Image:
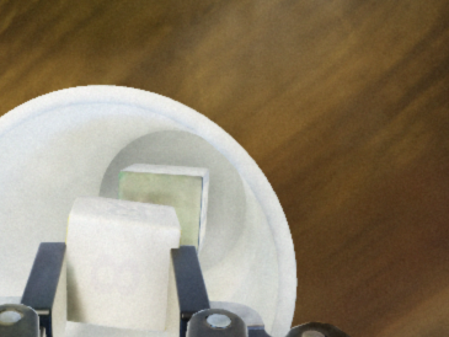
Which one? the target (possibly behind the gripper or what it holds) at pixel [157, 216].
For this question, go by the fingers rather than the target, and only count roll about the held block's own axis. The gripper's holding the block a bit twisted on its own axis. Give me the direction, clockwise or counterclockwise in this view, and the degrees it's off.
Clockwise, 6°

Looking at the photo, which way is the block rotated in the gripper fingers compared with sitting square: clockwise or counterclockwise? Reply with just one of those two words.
clockwise

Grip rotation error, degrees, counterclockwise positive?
-6°

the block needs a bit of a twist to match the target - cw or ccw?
ccw

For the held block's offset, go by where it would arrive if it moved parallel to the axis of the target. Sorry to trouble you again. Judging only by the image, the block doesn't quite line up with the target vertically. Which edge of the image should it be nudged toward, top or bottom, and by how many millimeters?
Top, 3.7 mm

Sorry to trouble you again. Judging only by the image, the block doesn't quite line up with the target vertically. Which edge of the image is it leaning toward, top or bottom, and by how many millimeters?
Bottom, 3.7 mm

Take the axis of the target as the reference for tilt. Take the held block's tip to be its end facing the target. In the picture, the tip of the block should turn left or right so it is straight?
right

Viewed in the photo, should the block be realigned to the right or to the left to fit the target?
Right

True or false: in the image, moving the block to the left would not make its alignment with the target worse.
False

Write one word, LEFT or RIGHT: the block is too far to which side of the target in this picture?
LEFT

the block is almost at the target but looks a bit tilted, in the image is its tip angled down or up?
its tip is angled up.
